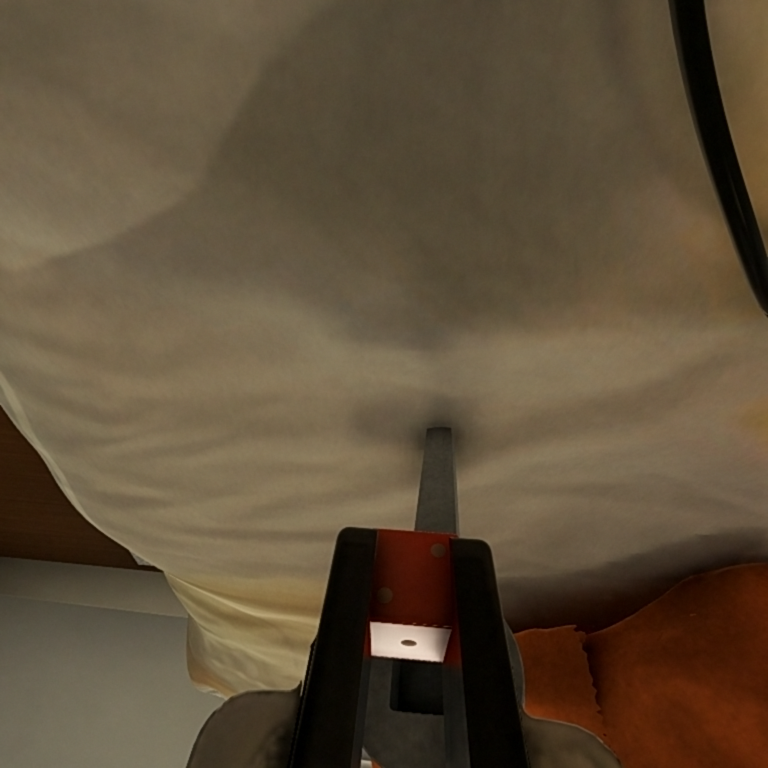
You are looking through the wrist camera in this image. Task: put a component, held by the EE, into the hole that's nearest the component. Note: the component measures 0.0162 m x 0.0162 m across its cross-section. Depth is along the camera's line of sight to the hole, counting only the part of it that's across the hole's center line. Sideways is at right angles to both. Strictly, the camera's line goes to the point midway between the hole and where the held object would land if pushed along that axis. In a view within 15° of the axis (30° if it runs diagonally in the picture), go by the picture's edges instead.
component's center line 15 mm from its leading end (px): (412, 575)
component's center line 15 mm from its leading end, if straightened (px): (395, 580)
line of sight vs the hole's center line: 16.5°
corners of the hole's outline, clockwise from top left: (395, 626), (468, 629), (469, 717), (388, 710)
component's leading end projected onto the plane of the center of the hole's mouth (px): (432, 667)
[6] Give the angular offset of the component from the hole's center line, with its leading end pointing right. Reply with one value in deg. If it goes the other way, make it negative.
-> -11.1
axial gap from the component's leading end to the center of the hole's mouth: 33.0 mm
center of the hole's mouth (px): (429, 668)
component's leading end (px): (409, 614)
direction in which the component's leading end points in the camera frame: [0.01, 0.75, 0.66]
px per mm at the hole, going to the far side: 4.8
